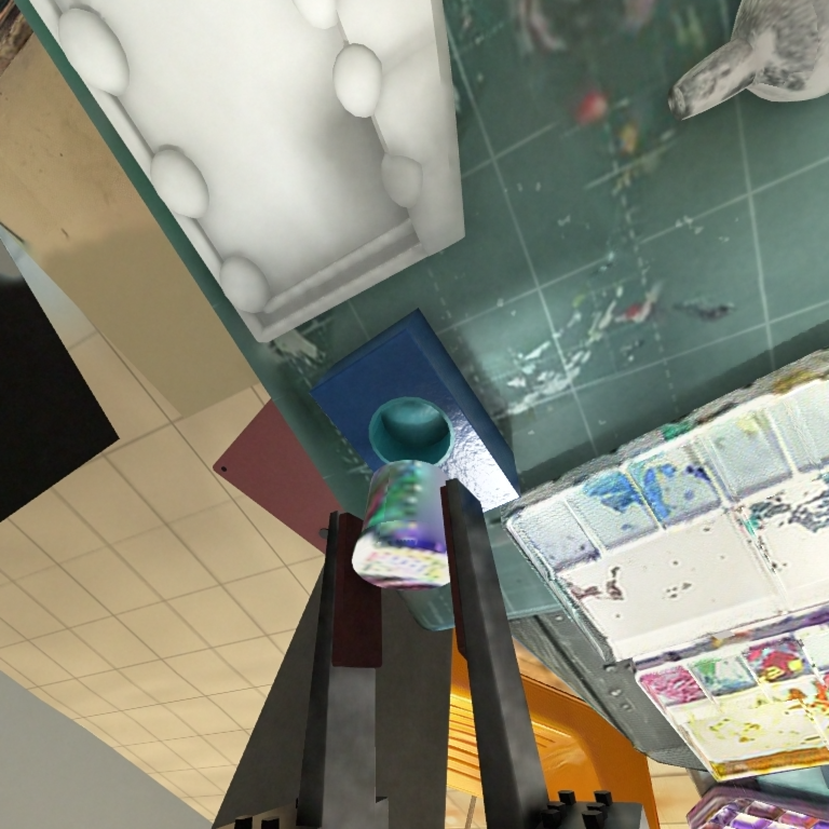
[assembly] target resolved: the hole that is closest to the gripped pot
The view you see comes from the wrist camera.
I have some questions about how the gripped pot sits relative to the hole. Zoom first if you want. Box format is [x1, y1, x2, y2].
[300, 370, 540, 610]
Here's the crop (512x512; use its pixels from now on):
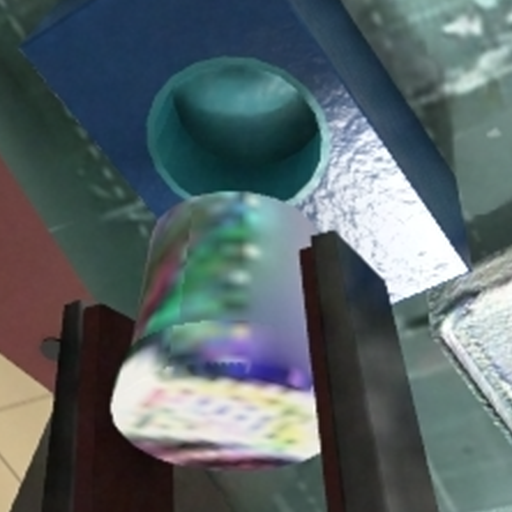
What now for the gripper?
Tilt the gripped pot's tail end 9° to the left and 16° nearer to the camera, pivoting on its leading end. Move the gripped pot 4.1 mm to the left and 6.3 mm nearer to the camera. Then guide it straight in.
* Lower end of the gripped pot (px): (235, 244)
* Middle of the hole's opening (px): (237, 141)
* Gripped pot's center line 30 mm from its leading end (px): (228, 420)
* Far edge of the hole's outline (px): (220, 209)
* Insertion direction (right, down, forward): [0.13, -0.44, 0.89]
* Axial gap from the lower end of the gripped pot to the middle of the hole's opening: 22.2 mm
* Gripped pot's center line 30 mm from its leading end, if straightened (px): (205, 378)
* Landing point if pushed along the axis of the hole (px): (251, 174)
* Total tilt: 18°
